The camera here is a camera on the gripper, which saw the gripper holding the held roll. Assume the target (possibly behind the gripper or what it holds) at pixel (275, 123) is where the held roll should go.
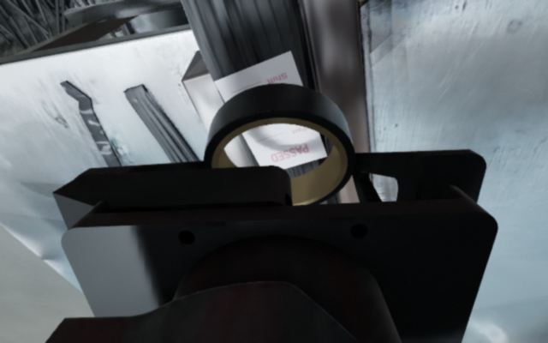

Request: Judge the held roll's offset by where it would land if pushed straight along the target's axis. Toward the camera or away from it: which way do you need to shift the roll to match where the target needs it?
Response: Away
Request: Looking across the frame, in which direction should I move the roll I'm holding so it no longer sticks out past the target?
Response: To the left.
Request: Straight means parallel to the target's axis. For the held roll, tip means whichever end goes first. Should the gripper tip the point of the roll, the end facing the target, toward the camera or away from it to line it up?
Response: Away from it
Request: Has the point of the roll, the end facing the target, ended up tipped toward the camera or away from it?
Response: Toward the camera
